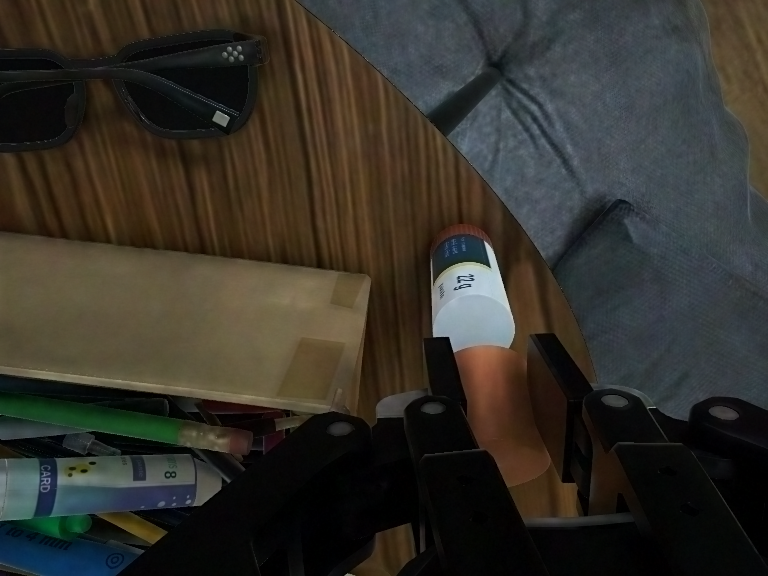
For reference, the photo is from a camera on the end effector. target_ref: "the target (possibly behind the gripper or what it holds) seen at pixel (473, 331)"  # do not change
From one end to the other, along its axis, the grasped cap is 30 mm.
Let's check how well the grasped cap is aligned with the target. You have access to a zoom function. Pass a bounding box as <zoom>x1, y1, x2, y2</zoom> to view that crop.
<zoom>350, 230, 590, 470</zoom>
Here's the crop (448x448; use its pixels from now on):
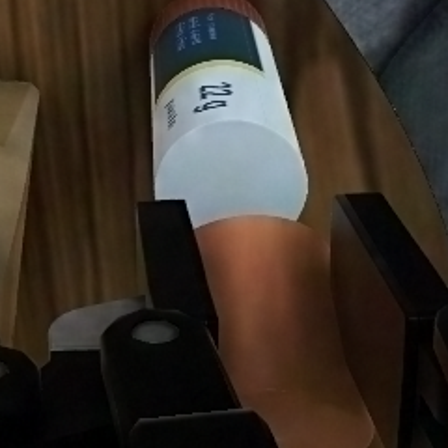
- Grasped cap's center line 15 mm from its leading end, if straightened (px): (251, 325)
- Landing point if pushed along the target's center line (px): (230, 191)
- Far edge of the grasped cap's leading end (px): (250, 321)
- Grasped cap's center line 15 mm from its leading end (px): (256, 353)
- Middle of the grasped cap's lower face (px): (242, 270)
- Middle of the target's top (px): (230, 189)

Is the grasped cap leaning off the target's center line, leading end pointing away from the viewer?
No
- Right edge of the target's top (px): (308, 178)
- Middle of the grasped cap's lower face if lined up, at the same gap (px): (242, 268)
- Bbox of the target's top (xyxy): [155, 120, 308, 255]
